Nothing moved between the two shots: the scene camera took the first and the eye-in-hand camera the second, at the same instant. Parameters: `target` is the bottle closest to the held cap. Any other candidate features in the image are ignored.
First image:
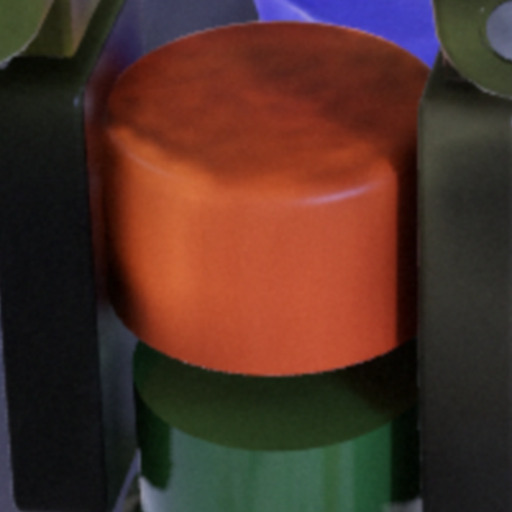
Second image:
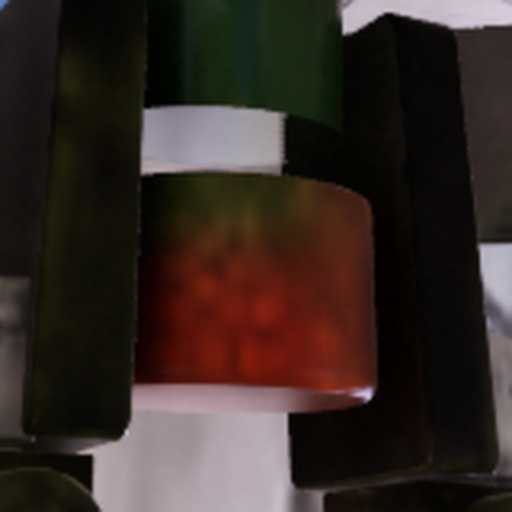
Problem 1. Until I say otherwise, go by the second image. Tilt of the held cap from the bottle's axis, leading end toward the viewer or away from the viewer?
Away
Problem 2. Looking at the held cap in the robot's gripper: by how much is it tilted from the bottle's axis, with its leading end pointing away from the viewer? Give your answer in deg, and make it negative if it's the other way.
2
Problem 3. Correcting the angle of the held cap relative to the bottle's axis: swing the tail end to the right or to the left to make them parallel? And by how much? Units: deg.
1° left
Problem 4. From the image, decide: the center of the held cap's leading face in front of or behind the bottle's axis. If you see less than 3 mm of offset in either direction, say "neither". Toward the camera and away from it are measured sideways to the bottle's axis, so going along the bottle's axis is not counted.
neither
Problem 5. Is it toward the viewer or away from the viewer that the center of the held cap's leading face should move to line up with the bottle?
Away
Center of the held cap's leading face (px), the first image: x=281, y=279
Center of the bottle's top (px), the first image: x=284, y=357
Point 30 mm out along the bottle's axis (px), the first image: x=269, y=12
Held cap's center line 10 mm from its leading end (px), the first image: x=277, y=163
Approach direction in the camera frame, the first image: [0.01, 0.86, 0.52]
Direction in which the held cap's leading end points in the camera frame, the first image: [0.01, 0.87, 0.48]
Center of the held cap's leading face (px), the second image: x=218, y=205
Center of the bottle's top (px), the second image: x=214, y=139
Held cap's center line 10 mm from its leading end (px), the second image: x=216, y=330
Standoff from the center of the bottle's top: 6.0 mm
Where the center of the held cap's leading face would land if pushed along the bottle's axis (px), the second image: x=220, y=135
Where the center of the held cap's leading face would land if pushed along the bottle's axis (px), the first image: x=283, y=344
